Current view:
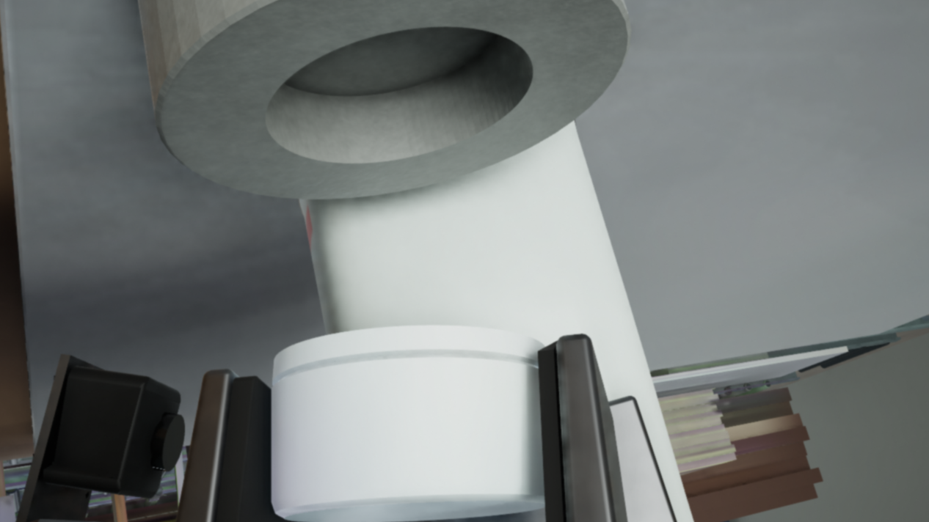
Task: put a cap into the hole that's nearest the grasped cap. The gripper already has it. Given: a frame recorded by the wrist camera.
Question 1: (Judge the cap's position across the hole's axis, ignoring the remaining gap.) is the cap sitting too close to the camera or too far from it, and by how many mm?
too far from the camera, 4.9 mm
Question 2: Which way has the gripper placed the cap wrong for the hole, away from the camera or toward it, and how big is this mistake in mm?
Away from the camera, 4.9 mm.
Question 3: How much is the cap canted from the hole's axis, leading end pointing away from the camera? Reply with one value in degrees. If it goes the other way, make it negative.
1
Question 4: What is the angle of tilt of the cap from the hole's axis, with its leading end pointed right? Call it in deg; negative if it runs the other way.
10
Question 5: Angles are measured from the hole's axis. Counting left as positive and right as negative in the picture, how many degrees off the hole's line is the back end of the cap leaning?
10°
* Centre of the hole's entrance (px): x=401, y=103
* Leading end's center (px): x=411, y=359
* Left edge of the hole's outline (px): x=268, y=131
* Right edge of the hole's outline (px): x=532, y=75
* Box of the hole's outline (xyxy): [265, 26, 533, 163]
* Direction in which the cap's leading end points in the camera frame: [-0.05, -0.95, 0.32]
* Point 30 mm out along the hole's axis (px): x=446, y=298
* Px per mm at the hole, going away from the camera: 3.2
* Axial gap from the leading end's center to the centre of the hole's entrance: 36.1 mm
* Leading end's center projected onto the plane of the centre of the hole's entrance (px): x=361, y=127
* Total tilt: 10 degrees
